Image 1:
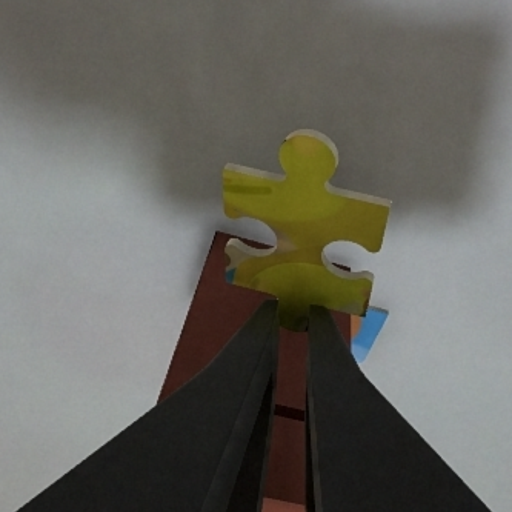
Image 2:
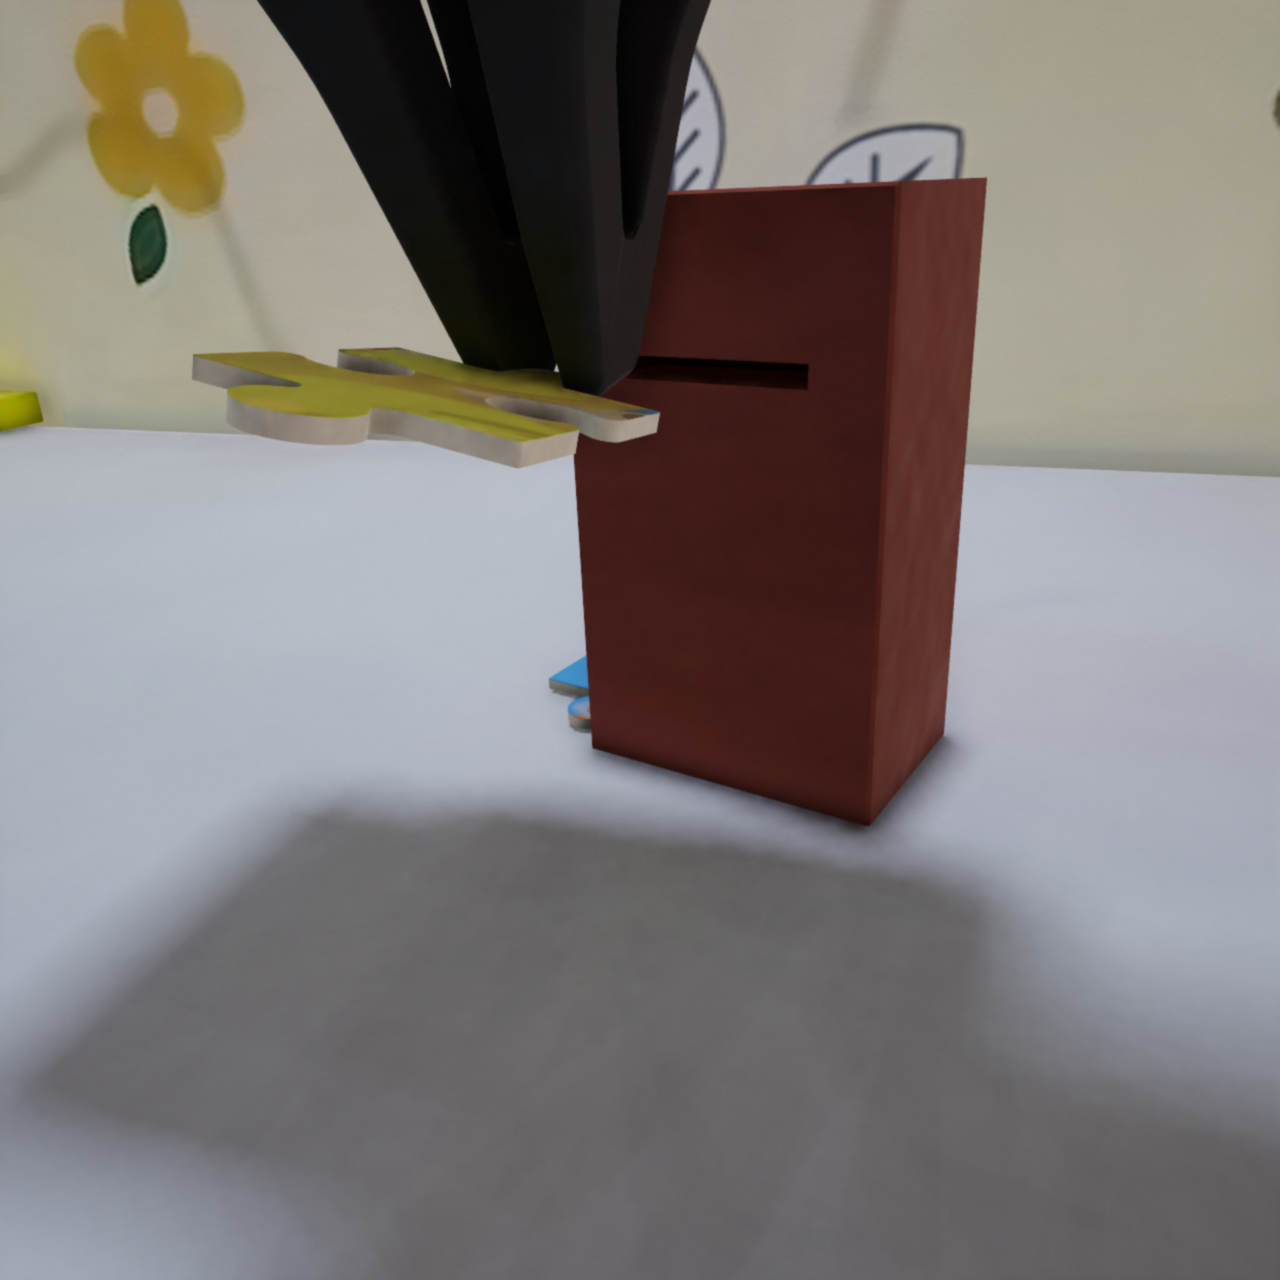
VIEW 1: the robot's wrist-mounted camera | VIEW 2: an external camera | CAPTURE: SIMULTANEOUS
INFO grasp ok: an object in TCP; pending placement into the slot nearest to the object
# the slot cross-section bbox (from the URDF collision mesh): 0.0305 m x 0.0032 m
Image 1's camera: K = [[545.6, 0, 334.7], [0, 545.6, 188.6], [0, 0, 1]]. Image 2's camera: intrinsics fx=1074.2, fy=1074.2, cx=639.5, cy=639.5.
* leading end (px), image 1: (293, 327)
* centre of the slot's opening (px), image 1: (266, 407)
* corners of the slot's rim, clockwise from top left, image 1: (208, 388), (324, 414), (323, 426), (205, 399)
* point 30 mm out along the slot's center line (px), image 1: (300, 327)
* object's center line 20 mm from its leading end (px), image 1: (299, 263)
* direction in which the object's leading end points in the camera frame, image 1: [-0.10, 0.77, 0.63]
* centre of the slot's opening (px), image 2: (703, 371)
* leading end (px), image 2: (566, 383)
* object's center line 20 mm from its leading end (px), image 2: (475, 393)
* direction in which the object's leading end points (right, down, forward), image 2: [0.35, -0.26, 0.90]
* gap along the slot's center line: 33.3 mm
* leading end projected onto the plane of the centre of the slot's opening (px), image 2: (718, 343)
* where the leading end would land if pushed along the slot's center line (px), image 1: (254, 418)
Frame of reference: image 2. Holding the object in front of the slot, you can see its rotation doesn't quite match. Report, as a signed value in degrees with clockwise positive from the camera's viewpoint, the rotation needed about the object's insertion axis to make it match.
-10.5 degrees
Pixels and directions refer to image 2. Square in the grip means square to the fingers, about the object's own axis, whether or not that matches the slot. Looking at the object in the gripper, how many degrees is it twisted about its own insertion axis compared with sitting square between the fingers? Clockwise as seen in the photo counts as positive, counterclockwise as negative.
13.1°
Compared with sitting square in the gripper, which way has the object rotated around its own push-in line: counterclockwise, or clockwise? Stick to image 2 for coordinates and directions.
It has rotated clockwise, by 13.1 degrees.
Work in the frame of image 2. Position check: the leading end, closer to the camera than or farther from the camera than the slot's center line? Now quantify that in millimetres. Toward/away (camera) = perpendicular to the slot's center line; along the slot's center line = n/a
3.3 mm closer
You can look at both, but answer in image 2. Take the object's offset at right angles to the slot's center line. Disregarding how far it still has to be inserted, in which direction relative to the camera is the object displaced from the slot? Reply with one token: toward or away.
toward
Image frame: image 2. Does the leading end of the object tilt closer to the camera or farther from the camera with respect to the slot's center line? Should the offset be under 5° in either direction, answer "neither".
farther
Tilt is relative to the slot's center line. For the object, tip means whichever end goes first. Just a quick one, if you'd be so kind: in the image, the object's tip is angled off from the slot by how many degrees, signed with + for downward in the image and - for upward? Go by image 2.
+3.1°
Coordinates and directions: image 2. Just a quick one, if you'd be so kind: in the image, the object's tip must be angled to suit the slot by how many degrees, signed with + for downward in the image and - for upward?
-3.1°
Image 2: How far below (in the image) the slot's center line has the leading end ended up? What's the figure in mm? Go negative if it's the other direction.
-3.0
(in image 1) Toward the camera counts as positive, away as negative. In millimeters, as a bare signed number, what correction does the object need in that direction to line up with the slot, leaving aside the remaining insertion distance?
-4.2
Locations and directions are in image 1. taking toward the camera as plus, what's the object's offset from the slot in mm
+4.2 mm
